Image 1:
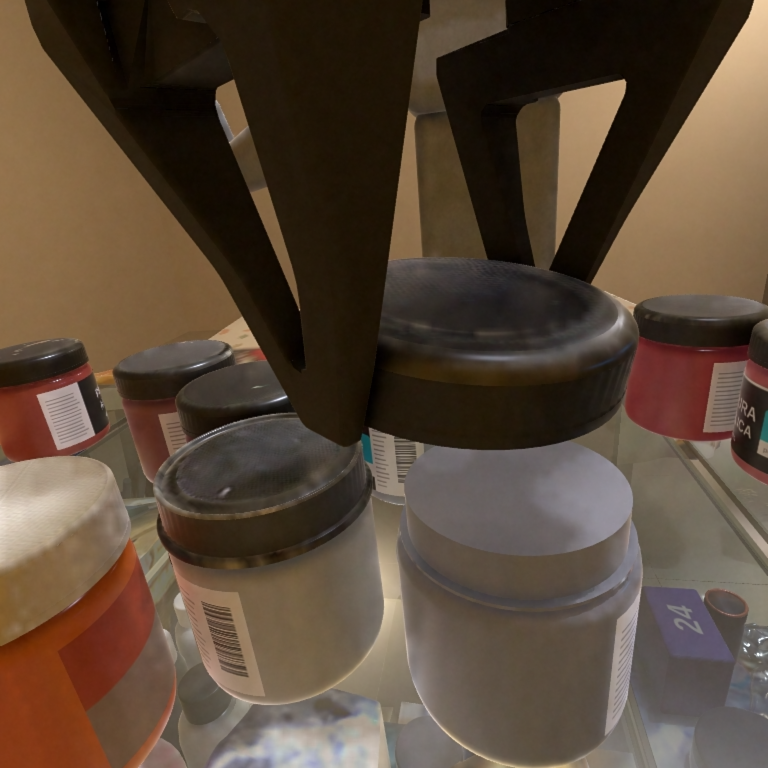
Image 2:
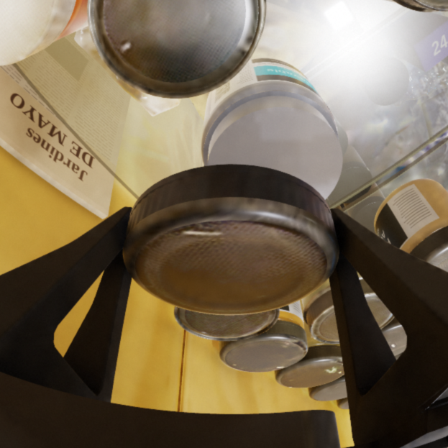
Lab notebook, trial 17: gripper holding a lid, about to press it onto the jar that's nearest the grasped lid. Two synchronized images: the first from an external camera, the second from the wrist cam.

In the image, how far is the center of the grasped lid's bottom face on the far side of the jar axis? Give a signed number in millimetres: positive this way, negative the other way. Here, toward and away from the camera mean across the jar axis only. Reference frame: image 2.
-3.2

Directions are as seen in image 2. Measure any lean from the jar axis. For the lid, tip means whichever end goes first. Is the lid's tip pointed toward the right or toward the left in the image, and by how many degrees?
Toward the right, 2°

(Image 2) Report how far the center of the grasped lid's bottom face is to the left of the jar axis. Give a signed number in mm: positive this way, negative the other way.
20.5

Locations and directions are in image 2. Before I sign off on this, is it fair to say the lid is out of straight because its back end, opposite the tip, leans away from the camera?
Yes

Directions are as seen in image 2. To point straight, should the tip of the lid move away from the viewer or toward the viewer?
away

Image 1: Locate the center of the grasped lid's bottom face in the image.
(458, 358)

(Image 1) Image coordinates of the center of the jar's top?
(511, 480)

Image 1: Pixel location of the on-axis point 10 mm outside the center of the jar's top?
(511, 449)

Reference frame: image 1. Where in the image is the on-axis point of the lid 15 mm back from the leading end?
(465, 294)

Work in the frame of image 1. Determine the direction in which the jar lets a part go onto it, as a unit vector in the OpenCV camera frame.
[0.09, 0.93, 0.36]

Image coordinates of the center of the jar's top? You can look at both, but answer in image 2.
(276, 171)

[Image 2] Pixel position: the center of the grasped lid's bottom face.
(230, 238)

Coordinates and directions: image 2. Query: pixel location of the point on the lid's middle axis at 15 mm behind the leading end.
(231, 277)

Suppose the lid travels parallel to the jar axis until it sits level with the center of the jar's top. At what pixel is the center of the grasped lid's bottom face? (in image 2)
(229, 171)

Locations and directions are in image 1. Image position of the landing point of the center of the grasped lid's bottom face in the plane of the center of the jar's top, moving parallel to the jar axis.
(464, 514)

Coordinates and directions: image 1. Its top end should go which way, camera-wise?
Away from the camera.

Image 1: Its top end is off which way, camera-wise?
Toward the camera.
